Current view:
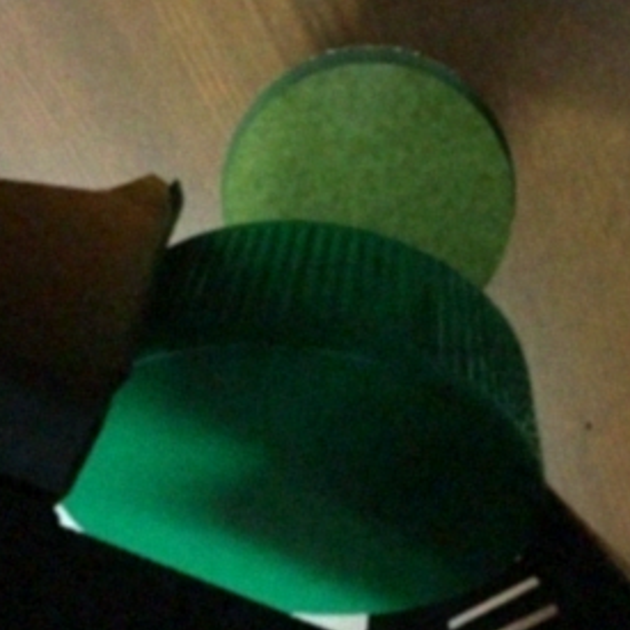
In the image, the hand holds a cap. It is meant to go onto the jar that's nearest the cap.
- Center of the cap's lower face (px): (313, 395)
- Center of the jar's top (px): (370, 216)
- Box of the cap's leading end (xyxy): [100, 218, 527, 507]
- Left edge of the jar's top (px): (224, 206)
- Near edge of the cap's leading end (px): (313, 218)
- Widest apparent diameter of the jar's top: 290 px
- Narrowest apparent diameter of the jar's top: 283 px
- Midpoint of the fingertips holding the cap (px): (307, 323)
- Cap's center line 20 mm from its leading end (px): (294, 513)
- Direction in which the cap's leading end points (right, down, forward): [0.05, -0.64, 0.77]
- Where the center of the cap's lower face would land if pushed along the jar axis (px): (326, 307)
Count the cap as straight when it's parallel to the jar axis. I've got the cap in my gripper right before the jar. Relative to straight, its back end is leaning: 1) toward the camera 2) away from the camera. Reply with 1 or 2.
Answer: 2
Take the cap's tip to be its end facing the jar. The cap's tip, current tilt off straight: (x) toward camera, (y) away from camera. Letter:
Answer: x
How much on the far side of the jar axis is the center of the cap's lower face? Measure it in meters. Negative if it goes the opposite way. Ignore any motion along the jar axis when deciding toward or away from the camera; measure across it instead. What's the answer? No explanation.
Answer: +0.020
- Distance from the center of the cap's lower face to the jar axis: 0.022 m
